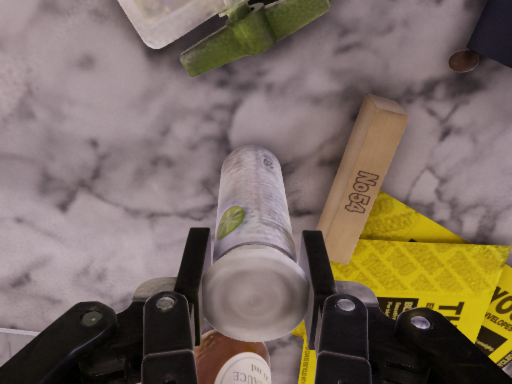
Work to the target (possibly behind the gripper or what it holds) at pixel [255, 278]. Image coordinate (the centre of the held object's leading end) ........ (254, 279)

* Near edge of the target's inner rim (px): (254, 243)
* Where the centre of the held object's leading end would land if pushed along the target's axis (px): (254, 274)
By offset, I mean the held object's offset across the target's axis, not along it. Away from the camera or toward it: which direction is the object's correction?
Away from the camera.
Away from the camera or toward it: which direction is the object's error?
Toward the camera.
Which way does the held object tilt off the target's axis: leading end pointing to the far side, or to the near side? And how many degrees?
Far side, 2 degrees
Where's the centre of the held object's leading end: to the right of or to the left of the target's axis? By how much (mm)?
0 mm
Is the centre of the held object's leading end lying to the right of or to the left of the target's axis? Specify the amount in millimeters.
0 mm
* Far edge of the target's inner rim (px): (256, 309)
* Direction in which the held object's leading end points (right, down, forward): [0.00, -0.45, 0.89]
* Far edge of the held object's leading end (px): (255, 311)
